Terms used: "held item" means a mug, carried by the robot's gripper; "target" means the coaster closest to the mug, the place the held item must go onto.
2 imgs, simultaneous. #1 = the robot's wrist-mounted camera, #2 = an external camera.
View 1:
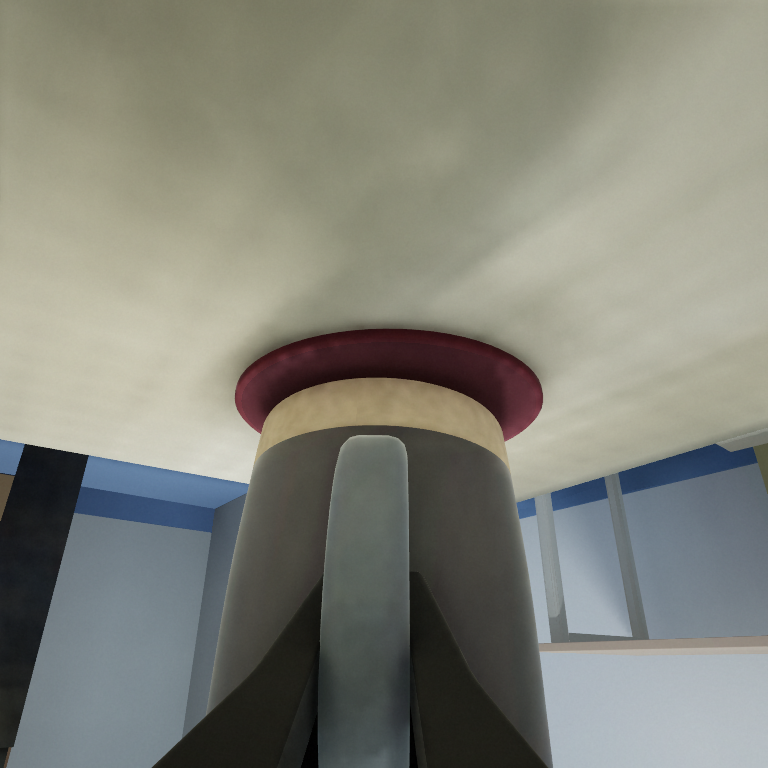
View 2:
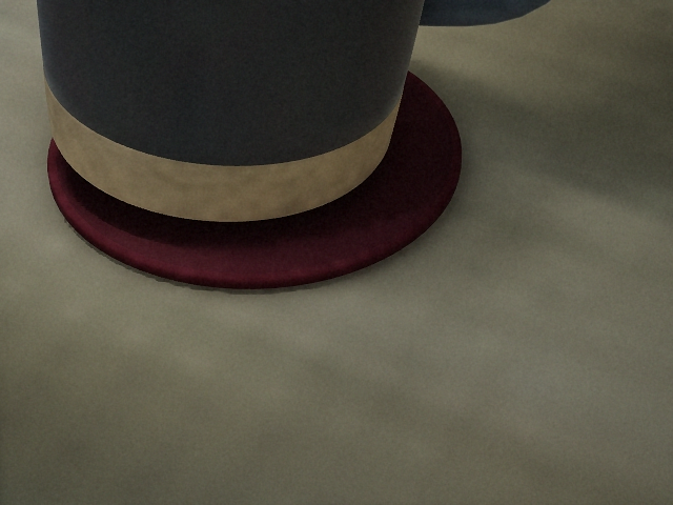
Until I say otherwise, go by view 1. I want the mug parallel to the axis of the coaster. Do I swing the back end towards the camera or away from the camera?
Away
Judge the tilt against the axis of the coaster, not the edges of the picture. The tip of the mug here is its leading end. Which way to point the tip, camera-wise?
Toward the camera.
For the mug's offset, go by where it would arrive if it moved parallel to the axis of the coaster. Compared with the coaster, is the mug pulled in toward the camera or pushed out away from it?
Pushed out
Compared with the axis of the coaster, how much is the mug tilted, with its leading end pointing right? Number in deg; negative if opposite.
1
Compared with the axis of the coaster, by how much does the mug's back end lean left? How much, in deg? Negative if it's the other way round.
1
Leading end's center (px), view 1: [383, 440]
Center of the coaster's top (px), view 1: [388, 415]
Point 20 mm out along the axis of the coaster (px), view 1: [388, 478]
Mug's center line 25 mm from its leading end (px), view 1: [381, 518]
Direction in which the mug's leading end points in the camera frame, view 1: [0.02, -0.84, 0.54]
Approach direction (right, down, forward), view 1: [0.01, -0.89, 0.45]
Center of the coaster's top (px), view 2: [256, 142]
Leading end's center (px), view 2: [222, 119]
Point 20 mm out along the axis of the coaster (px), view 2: [253, 65]
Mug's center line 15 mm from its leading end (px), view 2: [225, 61]
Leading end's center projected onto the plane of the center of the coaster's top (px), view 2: [223, 139]
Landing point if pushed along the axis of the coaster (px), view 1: [383, 424]
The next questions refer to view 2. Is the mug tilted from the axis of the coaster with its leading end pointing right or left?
Left
